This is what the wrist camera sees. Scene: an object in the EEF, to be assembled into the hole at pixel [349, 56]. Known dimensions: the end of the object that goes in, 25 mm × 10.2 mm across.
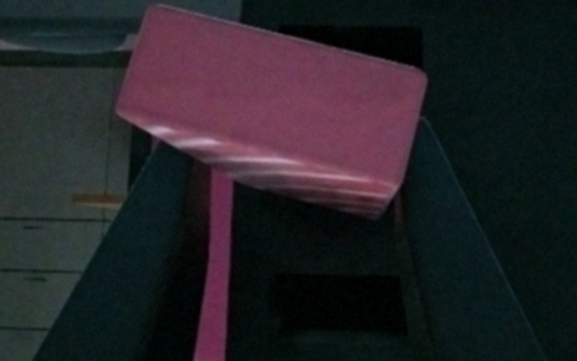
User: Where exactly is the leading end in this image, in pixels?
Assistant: (317, 173)

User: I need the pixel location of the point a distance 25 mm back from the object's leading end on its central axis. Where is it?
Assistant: (307, 157)

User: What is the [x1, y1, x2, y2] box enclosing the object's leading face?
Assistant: [239, 127, 394, 221]

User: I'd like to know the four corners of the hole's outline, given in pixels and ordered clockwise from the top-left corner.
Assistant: (278, 25), (422, 26), (422, 88), (276, 86)

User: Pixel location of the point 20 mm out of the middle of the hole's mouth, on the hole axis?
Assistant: (347, 27)

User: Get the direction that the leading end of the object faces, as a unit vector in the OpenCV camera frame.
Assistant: [0.04, 0.19, 0.98]

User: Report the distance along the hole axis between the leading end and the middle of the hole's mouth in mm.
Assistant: Unclear when looking along the axis: probably 0 to 8 mm. A look from the side would settle it.

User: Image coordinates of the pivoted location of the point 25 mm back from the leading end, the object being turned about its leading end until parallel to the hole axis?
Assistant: (307, 158)

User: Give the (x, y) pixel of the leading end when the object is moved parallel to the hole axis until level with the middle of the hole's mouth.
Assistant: (317, 174)

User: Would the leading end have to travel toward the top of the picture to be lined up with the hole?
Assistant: Yes

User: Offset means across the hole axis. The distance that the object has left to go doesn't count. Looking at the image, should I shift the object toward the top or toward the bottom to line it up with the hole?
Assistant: Shift it toward the top of the image.

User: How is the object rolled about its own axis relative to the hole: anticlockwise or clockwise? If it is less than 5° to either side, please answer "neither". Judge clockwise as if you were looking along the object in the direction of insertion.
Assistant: Clockwise

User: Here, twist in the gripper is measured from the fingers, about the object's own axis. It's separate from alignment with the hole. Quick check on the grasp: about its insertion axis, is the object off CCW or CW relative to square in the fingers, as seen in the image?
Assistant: CW

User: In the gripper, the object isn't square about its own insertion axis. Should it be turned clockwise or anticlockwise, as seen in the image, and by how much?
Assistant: anticlockwise, 15.7°
